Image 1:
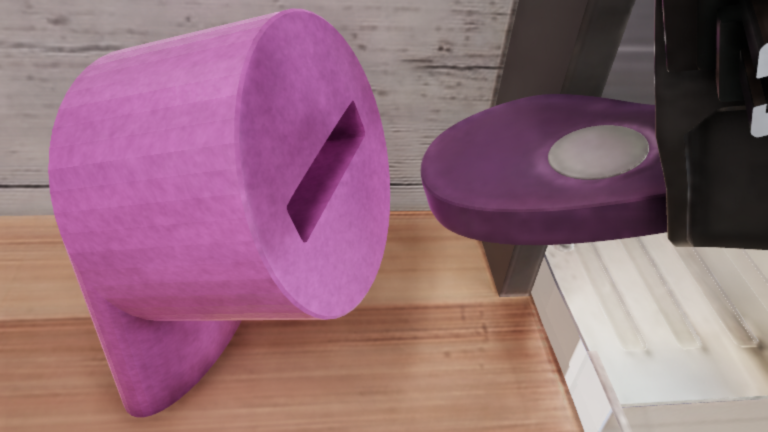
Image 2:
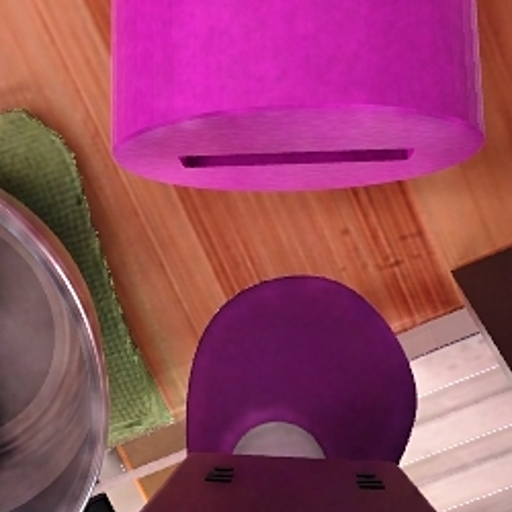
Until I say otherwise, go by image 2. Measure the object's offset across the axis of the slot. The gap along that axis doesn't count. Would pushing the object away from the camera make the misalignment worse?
Yes
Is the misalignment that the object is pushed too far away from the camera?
Yes
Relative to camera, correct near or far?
Near
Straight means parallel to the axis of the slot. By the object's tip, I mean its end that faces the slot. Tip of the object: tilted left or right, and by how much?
Right by 2°
